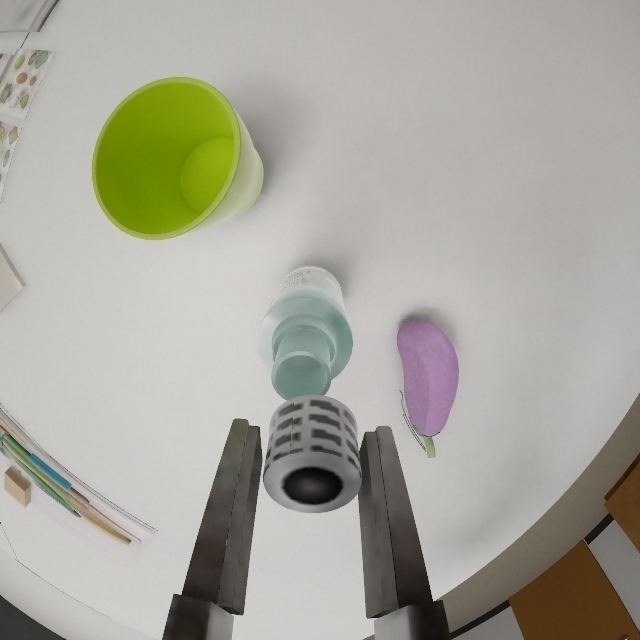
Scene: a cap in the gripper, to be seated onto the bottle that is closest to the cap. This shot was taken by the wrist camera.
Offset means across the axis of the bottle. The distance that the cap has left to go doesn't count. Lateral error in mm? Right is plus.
4.8 mm

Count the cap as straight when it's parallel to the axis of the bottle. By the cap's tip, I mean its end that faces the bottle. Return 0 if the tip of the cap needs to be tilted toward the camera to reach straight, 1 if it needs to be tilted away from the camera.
1

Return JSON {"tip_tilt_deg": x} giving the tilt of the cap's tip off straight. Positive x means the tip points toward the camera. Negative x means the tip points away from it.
{"tip_tilt_deg": 2.4}

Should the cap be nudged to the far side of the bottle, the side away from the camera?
No

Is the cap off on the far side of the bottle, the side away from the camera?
Yes

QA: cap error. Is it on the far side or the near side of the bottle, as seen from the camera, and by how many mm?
Far side, 11.0 mm
